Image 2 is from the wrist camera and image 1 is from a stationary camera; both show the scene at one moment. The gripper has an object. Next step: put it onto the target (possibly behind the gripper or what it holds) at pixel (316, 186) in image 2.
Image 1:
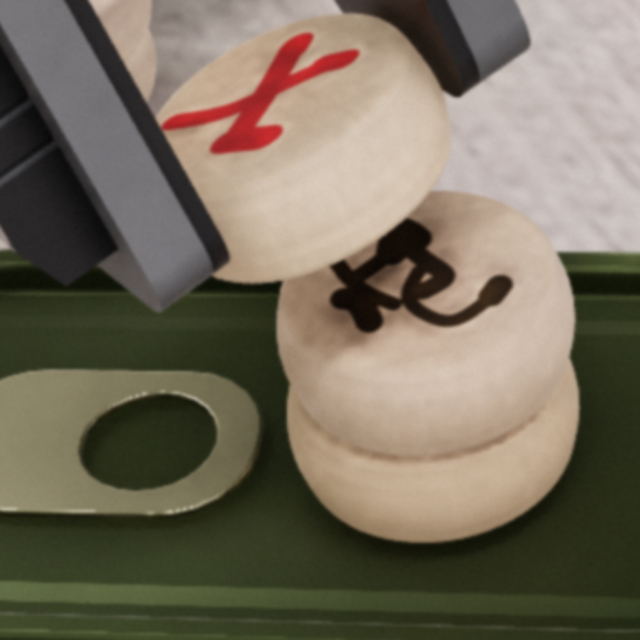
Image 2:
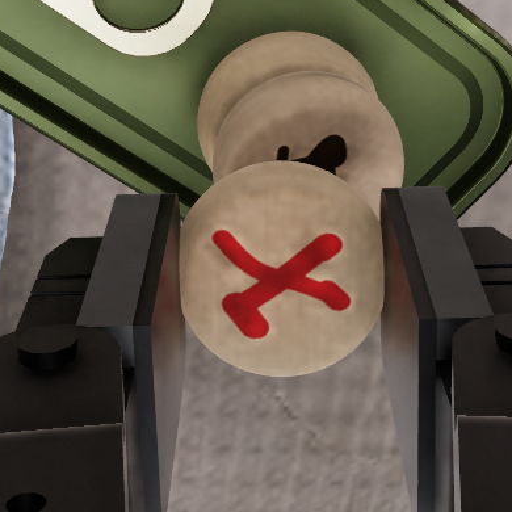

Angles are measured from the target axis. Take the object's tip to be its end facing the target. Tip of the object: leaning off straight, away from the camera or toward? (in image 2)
Away

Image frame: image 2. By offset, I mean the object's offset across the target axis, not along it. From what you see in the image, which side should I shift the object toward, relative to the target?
The right

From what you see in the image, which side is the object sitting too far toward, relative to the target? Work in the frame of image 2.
The left

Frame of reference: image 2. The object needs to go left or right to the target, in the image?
Right

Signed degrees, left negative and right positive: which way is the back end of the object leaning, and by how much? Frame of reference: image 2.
-5°

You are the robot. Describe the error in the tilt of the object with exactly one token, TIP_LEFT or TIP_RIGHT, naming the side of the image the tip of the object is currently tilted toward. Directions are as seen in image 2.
TIP_RIGHT

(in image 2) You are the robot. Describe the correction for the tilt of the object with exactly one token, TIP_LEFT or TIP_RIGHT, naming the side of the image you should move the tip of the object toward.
TIP_LEFT
